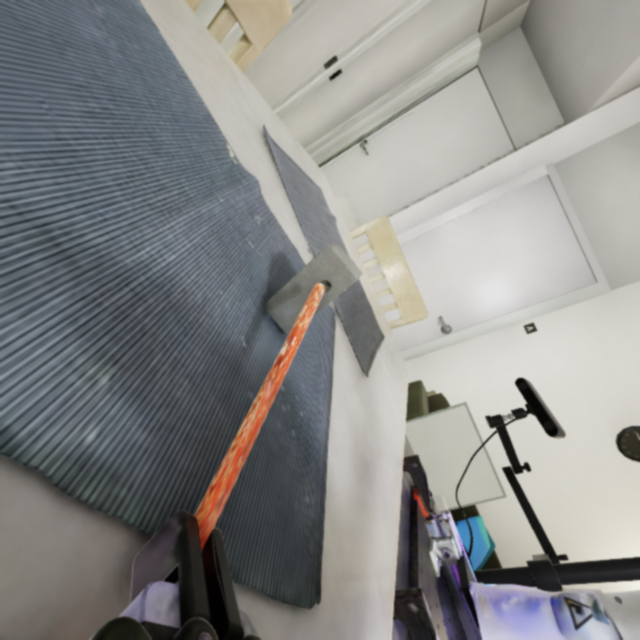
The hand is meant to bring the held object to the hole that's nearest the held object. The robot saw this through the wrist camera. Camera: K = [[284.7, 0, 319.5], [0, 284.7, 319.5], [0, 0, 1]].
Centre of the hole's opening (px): (325, 286)
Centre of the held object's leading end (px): (320, 287)
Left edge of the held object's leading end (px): (314, 287)
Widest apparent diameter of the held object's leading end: 12 px
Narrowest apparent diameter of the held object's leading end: 9 px
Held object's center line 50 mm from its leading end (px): (297, 333)
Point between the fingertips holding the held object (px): (184, 539)

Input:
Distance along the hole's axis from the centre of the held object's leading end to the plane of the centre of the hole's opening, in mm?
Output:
Hard to tell from this far: roughly 17 to 42 mm. A closer look would help.
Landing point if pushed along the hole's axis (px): (326, 282)
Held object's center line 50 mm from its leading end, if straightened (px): (299, 302)

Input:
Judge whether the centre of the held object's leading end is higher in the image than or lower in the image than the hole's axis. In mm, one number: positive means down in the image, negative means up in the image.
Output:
-3

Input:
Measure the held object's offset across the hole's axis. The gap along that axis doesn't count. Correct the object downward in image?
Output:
Yes

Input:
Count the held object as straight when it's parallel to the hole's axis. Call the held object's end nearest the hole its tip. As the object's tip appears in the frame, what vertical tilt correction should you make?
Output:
Tip tilted down

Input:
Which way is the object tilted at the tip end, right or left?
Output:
Right
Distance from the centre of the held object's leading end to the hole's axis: 3 mm
